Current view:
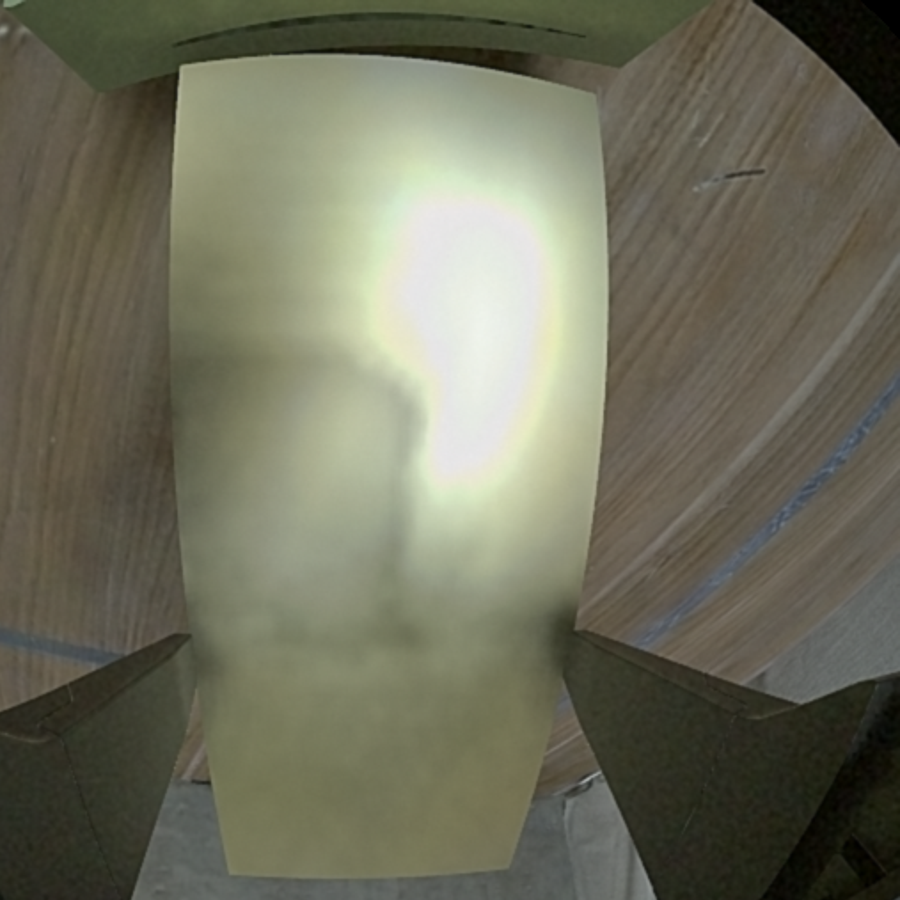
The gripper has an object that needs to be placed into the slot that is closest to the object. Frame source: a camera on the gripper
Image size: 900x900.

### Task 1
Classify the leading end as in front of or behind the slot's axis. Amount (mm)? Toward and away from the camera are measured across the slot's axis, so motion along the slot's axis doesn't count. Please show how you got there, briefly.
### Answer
Leading end at (396, 57), slot at (389, 16)
Gap along the axis ≈ 10.3 mm
Pushed straight in, it lands at (389, 18)
Its miss has a component of 1.8 px away from the viewer
Scale that way ≈ 2.51 px/mm
Offset = 1.8 / 2.51 = 0.7 mm
Answer: behind, 0.7 mm
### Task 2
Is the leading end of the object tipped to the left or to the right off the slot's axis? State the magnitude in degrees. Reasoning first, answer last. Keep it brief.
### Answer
Leading end at (396, 57)
50 mm back along its center line: (400, 293)
If it were straight, that would be at (430, 296)
The difference has a component of 28.8 px to the left
At about 5.65 px/mm, that's 28.8 / 5.65 = 5.1 mm
Its back end leans asin(5.1 / 50) = 6° that way, so its leading end points to the right
Answer: right, 6 degrees
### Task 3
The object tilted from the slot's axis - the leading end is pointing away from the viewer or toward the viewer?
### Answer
away
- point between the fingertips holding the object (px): (381, 658)
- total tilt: 8 degrees
